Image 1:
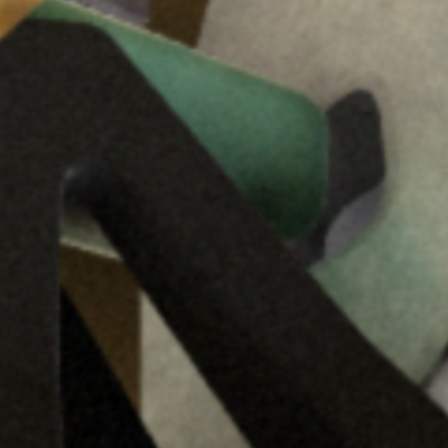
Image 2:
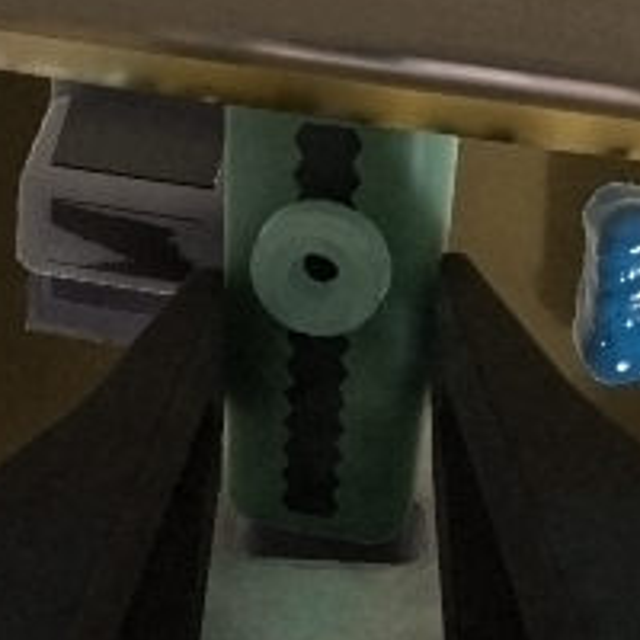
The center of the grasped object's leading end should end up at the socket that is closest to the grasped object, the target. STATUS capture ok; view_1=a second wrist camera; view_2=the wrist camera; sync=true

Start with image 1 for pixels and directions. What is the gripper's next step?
Turn the grasped object 13° anticlockwise, as seen from its rear end. Shift the grasped object 1 mm toward the top of the picture and 2 mm nearer to the camera. Then push it straight in.

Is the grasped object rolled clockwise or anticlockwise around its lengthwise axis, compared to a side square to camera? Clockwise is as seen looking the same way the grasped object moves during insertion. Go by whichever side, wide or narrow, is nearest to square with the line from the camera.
anticlockwise

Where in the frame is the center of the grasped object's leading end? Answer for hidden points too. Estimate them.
[271, 199]

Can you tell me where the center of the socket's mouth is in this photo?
[299, 200]

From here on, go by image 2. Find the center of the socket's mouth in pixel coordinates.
[332, 526]

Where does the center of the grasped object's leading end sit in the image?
[320, 512]

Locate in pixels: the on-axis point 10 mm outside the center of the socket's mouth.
[337, 467]

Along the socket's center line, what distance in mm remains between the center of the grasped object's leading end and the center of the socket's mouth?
2 mm

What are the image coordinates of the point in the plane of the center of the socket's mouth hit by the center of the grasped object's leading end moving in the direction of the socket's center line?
[319, 523]

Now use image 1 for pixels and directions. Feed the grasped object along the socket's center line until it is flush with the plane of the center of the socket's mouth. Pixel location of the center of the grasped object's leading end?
[287, 205]
